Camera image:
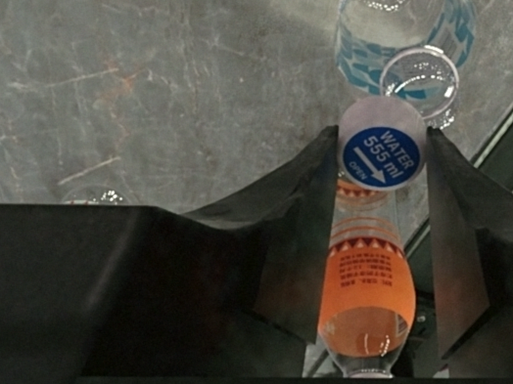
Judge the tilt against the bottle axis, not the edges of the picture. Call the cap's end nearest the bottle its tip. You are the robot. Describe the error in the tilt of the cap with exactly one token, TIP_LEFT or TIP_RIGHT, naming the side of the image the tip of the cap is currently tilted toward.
TIP_RIGHT
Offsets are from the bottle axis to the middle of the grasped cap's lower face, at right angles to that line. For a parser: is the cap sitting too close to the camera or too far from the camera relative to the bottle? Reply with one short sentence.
It is too far from the camera.
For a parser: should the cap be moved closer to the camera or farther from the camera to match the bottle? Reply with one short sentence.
It should be moved closer to the camera.
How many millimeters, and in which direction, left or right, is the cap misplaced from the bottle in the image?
16.6 mm, left
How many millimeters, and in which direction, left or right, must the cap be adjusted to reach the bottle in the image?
16.6 mm, right
